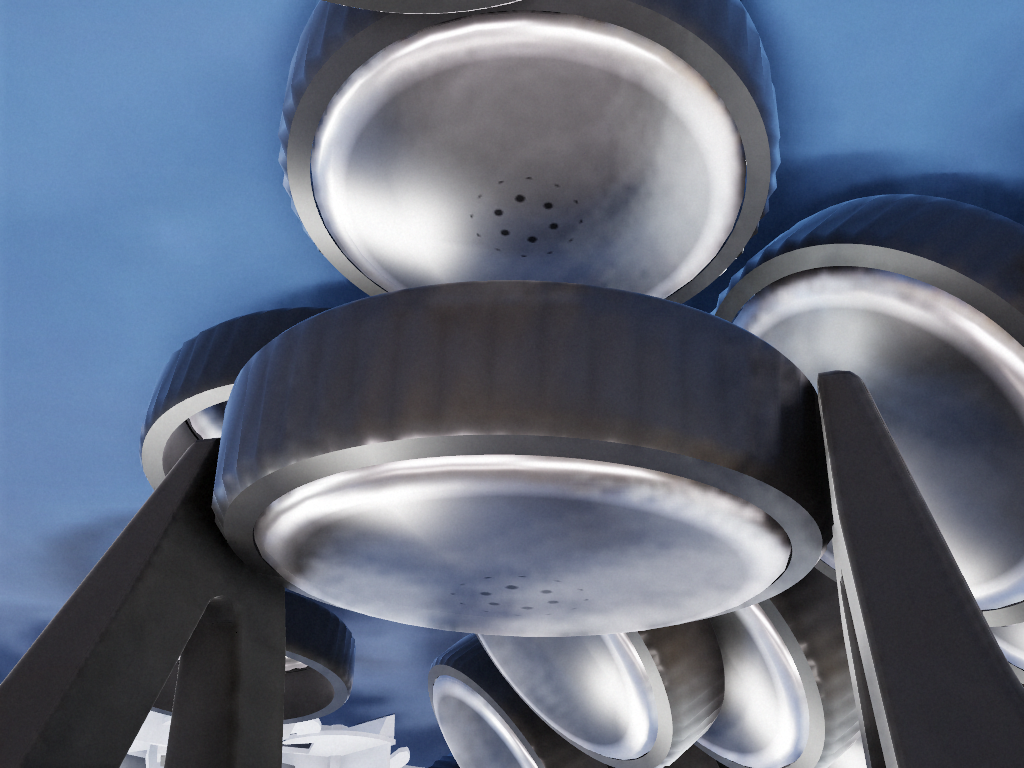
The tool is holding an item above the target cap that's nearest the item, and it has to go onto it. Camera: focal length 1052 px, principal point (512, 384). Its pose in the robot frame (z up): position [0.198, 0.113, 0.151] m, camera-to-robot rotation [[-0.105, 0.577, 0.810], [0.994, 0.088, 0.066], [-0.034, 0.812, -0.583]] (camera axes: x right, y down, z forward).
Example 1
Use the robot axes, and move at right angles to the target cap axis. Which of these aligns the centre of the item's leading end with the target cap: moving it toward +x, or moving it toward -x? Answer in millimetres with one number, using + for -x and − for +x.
+2.4
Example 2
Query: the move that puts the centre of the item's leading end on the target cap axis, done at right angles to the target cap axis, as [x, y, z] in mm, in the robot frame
[-2.4, -0.8, 0.0]
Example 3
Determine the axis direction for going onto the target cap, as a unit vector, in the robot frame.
[0.00, 0.00, -1.00]
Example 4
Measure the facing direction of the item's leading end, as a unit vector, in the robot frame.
[-0.13, -0.01, -0.99]
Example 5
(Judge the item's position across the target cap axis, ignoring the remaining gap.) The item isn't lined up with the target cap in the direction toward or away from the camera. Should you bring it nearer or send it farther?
Nearer
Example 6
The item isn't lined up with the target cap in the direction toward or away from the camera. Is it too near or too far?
Too far
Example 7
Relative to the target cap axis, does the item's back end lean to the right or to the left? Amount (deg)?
0°
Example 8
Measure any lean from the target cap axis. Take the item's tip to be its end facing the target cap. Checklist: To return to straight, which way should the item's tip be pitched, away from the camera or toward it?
The tip should be pitched 8° away from the camera.
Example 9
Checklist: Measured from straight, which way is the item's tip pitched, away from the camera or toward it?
The tip is pitched 8° toward the camera.
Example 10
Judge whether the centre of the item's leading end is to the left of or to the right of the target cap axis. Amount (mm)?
right, 0.6 mm
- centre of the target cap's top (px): (526, 220)
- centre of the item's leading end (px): (524, 436)
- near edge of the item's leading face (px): (531, 275)
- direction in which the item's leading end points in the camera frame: [0.03, -0.88, 0.47]
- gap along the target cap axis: 27.3 mm
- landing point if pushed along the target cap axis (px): (531, 235)
